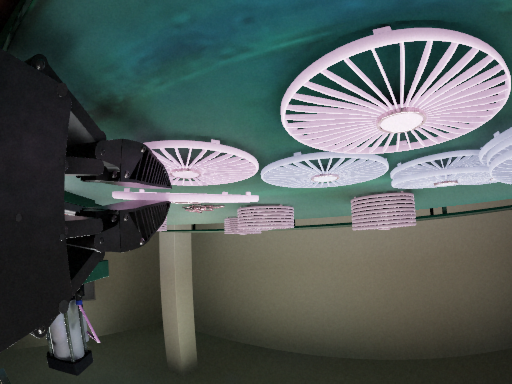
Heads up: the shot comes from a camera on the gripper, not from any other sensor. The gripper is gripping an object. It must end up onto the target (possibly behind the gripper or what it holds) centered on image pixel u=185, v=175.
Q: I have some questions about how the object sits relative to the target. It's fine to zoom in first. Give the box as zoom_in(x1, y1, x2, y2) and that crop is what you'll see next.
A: zoom_in(80, 80, 270, 270)
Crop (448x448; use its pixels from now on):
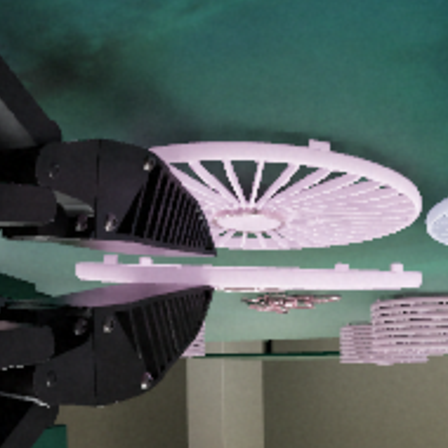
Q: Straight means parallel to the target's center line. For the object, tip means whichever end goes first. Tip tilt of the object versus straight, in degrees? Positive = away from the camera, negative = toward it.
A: -10°
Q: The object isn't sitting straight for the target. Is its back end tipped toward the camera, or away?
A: Away
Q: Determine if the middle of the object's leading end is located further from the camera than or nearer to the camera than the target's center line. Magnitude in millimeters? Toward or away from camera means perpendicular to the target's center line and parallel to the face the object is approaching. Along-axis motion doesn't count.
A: Hard to tell from this view: probably between 7.0 mm nearer and 11.0 mm further. A closer look or another angle would help.
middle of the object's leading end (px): [248, 260]
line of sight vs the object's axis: 90 degrees
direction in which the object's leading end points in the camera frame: [0.03, -1.00, 0.01]
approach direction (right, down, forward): [-0.02, -0.99, 0.17]
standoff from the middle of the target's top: 14.3 mm
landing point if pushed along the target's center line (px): [249, 226]
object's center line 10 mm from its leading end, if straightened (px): [248, 284]
